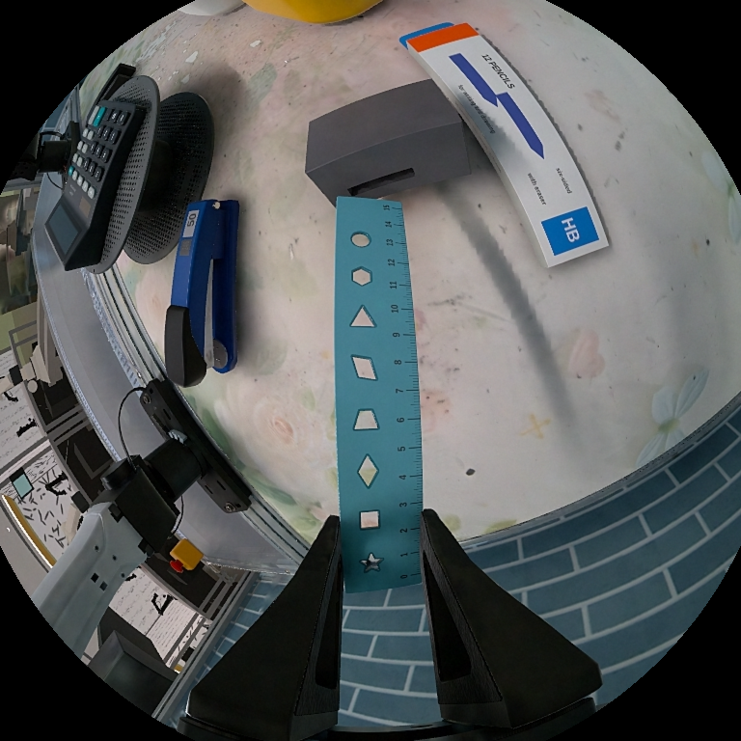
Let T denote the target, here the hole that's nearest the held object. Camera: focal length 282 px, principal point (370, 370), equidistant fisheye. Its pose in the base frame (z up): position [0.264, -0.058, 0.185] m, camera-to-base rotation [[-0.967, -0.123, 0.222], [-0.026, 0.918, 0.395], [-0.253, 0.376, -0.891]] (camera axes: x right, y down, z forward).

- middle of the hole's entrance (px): (381, 181)
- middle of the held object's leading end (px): (369, 199)
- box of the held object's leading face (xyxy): [336, 195, 401, 204]
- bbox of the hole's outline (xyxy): [346, 167, 415, 196]
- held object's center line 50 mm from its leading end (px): (374, 296)
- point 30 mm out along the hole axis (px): (389, 225)
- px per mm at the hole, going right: 2.0
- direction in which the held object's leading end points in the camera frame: [-0.03, -0.98, 0.17]
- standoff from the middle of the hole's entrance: 15.9 mm
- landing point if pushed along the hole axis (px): (366, 177)
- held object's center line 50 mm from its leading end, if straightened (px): (382, 295)

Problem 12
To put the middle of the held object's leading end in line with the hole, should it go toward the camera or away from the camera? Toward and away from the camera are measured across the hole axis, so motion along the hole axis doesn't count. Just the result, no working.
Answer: away

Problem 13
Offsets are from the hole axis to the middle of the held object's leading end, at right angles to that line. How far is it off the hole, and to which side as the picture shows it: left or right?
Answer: 6.6 mm to the left

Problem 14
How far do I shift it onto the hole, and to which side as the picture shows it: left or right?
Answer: 6.6 mm to the right

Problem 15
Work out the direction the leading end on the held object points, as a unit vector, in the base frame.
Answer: [0.19, -0.83, -0.52]

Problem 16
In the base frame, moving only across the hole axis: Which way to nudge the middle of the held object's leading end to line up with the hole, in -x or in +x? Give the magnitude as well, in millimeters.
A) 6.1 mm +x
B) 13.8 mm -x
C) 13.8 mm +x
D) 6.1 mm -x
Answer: D

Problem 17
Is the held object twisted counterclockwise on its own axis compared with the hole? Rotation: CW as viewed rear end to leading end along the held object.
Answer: no

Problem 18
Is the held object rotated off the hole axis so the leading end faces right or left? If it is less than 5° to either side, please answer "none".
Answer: none

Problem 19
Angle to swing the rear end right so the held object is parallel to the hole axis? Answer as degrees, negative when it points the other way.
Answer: 3.5

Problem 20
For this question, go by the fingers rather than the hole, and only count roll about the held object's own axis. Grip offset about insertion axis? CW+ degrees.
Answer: +10.4°

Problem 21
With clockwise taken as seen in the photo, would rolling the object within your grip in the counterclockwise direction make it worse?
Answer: No

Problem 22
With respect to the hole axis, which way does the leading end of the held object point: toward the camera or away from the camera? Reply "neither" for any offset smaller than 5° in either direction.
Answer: neither
